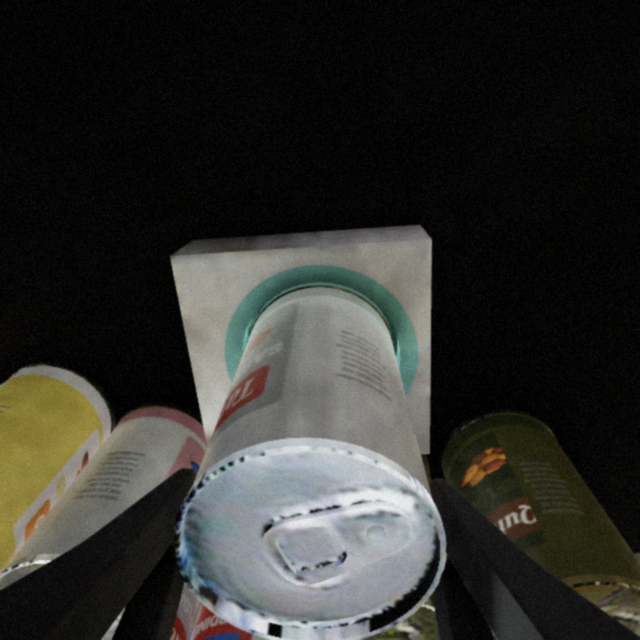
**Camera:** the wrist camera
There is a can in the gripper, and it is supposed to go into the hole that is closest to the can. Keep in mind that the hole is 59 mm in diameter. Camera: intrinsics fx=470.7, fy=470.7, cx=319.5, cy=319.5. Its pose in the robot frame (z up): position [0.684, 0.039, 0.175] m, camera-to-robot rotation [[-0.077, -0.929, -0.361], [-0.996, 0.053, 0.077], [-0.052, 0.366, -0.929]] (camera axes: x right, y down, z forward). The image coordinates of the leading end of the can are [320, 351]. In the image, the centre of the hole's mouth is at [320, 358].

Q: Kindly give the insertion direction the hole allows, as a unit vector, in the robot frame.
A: [0.00, 0.00, -1.00]
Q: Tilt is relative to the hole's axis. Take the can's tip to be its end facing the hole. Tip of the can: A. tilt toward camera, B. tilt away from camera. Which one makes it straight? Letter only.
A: B
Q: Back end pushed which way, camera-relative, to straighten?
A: Toward the camera.
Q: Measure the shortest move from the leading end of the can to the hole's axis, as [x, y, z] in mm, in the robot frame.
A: [-4.3, 0.5, 0.0]
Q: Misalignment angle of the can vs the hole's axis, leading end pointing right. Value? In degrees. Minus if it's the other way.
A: -2
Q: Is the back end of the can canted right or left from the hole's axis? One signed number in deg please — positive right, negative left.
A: +2
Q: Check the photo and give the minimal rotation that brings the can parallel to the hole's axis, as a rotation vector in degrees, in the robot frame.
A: [-1, 2, 0]
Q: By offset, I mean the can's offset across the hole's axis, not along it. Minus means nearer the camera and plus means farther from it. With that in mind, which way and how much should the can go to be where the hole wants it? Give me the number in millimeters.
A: +4.3 mm
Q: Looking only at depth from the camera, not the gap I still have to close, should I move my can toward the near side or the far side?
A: Toward the far side.
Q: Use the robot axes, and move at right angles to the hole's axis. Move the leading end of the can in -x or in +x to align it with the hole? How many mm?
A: -x, 4.3 mm
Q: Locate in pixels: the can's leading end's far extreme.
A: [313, 412]
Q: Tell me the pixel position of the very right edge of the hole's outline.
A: [399, 368]
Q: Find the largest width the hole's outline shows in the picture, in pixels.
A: 158 px
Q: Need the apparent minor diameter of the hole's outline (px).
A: 142 px
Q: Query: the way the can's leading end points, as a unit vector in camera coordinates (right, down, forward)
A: [0.03, -0.40, 0.92]
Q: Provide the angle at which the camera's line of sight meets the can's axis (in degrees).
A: 27°
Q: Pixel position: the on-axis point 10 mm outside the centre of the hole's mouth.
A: [319, 371]
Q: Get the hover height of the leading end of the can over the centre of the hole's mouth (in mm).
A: 2.5 mm
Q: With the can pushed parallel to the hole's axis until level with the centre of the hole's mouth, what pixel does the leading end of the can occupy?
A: [320, 348]
